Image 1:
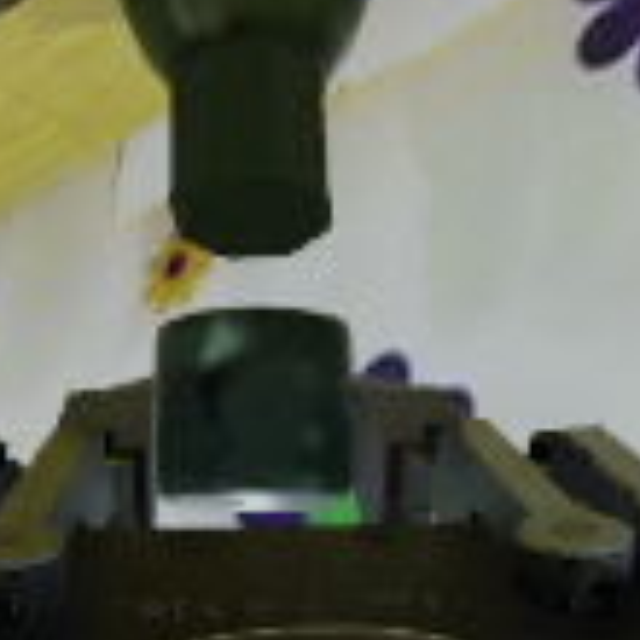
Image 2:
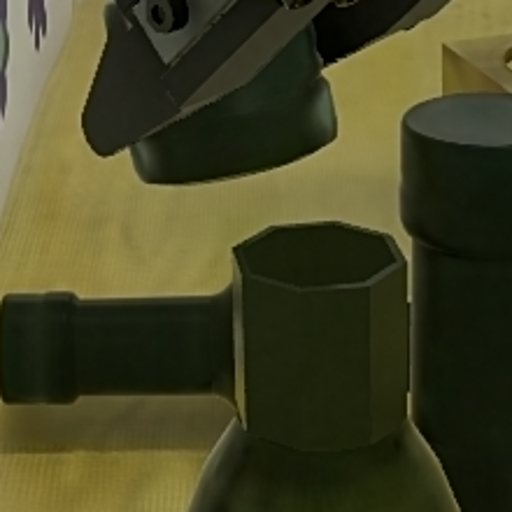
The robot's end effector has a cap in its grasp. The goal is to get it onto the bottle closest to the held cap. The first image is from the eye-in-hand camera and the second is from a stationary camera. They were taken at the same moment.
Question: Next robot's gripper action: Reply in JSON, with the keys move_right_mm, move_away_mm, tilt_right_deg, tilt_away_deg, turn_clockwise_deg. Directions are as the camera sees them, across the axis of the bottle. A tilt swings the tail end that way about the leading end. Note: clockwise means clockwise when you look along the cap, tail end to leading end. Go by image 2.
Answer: {"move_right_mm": 11.4, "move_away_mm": -10.3, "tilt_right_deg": 11, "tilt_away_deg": -11, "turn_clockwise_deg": 0}
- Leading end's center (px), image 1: [253, 325]
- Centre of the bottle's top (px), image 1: [252, 216]
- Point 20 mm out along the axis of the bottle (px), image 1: [255, 328]
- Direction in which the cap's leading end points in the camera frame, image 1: [0.01, -0.92, 0.40]
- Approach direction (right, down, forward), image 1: [0.02, -0.78, 0.63]
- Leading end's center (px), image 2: [239, 162]
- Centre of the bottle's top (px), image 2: [317, 254]
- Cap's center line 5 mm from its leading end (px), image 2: [232, 130]
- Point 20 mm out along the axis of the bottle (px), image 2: [315, 127]
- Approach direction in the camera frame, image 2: [0.03, 0.97, 0.25]
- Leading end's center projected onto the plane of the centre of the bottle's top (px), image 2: [241, 228]
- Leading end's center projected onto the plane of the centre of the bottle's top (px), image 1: [251, 268]
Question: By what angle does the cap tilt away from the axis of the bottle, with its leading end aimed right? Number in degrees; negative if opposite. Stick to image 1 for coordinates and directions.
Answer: 0
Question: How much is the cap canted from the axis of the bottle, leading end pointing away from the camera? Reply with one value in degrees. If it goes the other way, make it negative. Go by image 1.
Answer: -15
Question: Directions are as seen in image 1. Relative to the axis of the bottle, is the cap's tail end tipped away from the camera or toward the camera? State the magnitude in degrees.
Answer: Away, 15°
